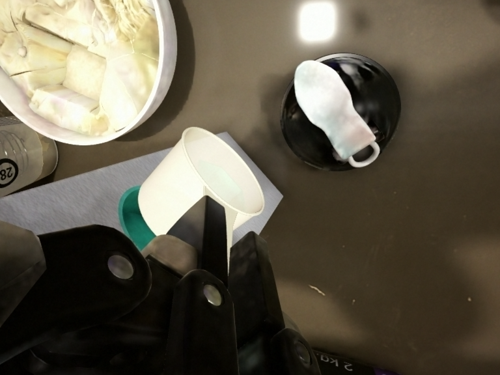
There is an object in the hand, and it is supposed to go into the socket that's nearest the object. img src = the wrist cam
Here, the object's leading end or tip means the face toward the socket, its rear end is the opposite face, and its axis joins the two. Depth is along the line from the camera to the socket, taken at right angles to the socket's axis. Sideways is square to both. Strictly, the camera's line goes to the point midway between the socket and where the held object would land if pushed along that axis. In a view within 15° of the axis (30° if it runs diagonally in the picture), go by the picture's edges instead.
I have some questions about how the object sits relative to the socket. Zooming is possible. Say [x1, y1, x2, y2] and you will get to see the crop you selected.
[80, 140, 240, 300]
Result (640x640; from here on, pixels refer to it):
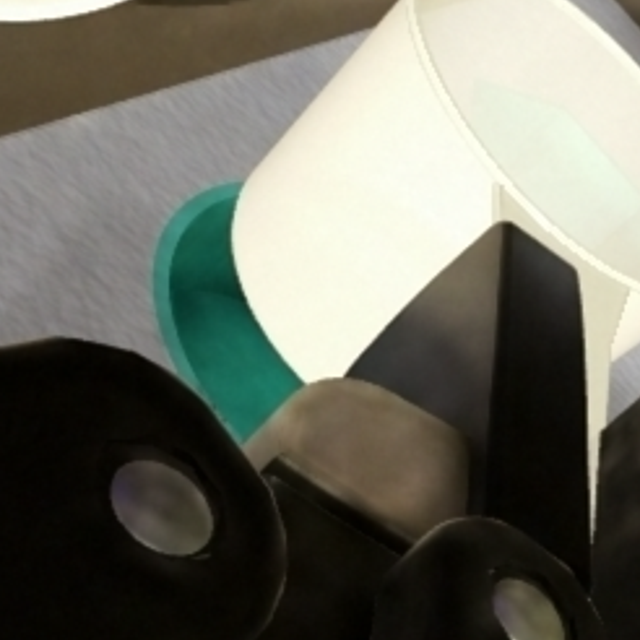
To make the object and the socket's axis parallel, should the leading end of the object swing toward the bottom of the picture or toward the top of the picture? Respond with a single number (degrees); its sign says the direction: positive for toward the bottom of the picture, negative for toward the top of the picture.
1
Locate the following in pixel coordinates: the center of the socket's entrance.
(344, 344)
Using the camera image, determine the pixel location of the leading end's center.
(383, 304)
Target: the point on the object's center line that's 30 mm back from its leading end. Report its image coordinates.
(547, 154)
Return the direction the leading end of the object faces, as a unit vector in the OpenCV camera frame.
[-0.71, 0.60, 0.37]
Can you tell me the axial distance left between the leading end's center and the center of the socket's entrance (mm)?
6.8 mm
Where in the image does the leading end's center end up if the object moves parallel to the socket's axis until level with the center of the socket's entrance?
(349, 336)
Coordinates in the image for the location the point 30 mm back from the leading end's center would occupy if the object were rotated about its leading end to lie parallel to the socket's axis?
(543, 153)
